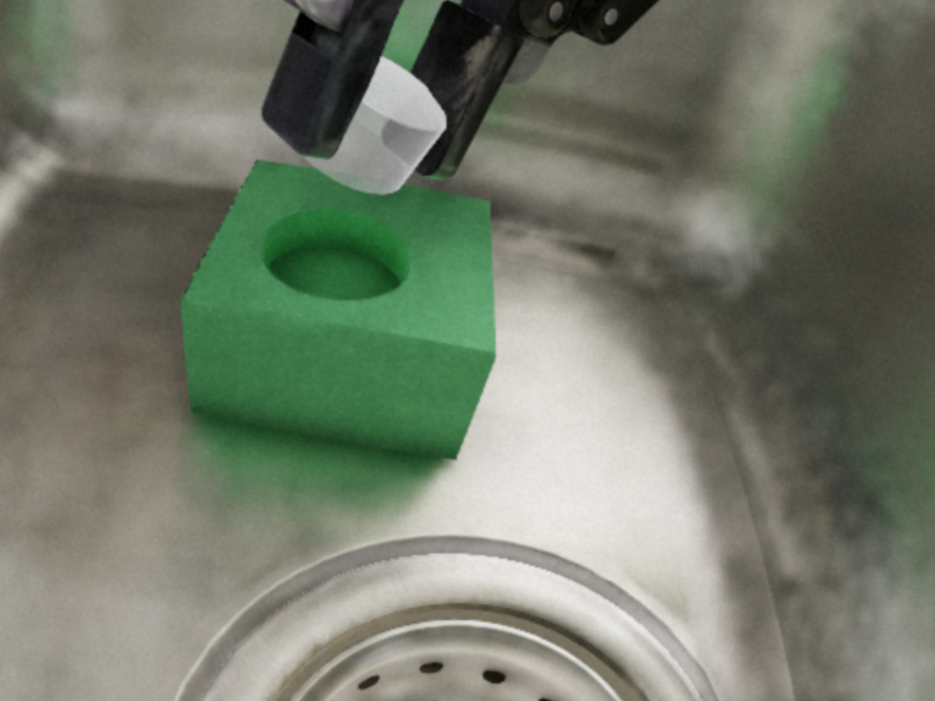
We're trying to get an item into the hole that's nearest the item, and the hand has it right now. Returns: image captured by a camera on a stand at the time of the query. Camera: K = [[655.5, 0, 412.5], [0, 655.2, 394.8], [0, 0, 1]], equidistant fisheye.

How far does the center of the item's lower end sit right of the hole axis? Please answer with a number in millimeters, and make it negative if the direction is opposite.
-1.1
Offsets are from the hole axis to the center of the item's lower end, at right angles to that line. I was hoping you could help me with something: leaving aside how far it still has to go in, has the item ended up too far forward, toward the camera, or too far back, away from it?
back
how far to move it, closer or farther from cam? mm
closer, 13.4 mm
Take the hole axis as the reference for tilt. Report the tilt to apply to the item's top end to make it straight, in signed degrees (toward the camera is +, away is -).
-3.2°
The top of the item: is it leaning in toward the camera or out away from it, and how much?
In toward the camera, 3.2 degrees
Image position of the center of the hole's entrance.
[337, 250]
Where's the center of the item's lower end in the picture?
[346, 147]
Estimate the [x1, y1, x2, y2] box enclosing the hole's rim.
[260, 209, 413, 300]
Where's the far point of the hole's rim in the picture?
[342, 210]
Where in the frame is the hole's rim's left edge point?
[261, 241]
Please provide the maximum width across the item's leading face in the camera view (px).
133 px
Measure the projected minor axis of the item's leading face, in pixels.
62 px
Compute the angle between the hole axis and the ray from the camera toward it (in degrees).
54.4°
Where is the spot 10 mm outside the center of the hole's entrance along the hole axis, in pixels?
[342, 212]
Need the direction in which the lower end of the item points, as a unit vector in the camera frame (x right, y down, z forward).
[-0.54, 0.53, 0.65]
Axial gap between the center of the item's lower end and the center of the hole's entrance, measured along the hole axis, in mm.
18.6 mm
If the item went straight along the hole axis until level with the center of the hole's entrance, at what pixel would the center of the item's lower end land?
[336, 217]
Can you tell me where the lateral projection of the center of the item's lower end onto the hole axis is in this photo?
[347, 177]
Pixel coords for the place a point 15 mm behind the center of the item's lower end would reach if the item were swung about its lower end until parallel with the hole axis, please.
[356, 85]
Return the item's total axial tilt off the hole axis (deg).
22.1°
